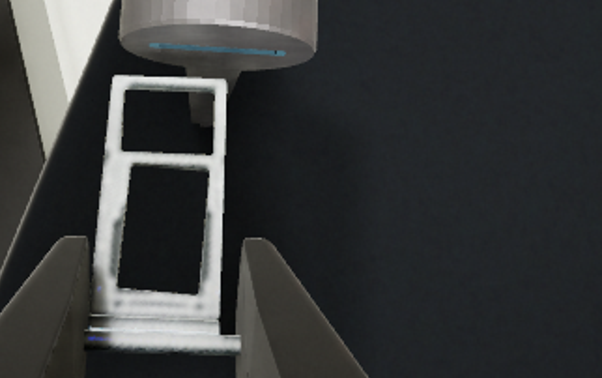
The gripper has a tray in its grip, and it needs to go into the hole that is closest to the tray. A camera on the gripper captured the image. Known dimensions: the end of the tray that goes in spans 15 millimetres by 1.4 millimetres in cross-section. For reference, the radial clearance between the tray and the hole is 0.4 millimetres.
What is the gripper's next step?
Swing the tray's back end 8 degrees further from the camera, pivoting on its leading end. Shift the tray 6.0 mm to the right and 3.1 mm further from the camera. Then guide it straight in.
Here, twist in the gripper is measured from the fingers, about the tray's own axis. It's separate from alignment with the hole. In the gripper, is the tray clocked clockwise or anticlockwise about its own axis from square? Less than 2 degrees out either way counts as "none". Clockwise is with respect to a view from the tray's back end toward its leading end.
none
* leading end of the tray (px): (169, 77)
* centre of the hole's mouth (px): (217, 49)
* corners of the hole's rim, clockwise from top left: (157, 43), (277, 51), (275, 55), (158, 47)
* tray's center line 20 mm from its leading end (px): (161, 237)
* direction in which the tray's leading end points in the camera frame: [0.02, -0.89, 0.45]
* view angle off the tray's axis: 71 degrees
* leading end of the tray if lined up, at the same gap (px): (215, 85)
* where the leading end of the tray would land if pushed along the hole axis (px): (172, 41)
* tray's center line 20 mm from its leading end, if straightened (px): (157, 239)
